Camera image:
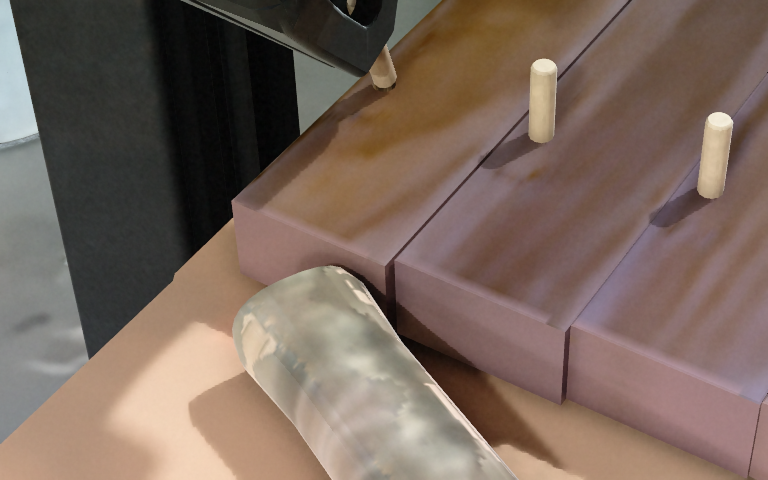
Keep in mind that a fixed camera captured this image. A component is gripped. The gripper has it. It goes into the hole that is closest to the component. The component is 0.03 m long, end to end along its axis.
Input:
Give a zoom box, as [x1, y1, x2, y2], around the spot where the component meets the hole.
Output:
[340, 20, 440, 120]
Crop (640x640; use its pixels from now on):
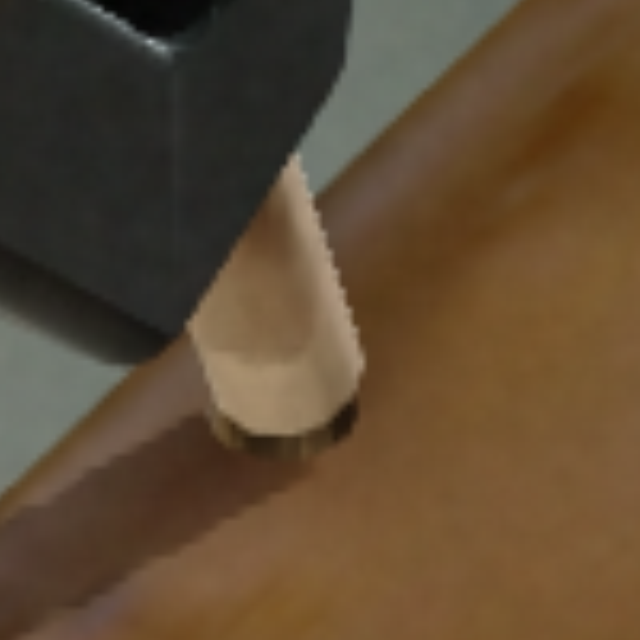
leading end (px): (290, 382)
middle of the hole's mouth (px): (283, 412)
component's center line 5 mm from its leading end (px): (262, 301)
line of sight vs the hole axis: 52°
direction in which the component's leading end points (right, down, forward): [0.20, 0.50, 0.84]
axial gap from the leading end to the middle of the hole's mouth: 2 mm
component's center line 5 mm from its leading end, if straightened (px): (286, 271)
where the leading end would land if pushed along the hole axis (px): (292, 418)
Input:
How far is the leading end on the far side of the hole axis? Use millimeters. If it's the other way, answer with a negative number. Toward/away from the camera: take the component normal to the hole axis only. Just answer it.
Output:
0
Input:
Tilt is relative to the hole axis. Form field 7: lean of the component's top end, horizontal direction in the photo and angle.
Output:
Left, 10°
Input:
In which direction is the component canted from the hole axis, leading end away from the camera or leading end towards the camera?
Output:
away
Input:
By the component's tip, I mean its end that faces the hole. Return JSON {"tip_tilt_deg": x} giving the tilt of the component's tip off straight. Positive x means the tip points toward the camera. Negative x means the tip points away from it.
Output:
{"tip_tilt_deg": -16}
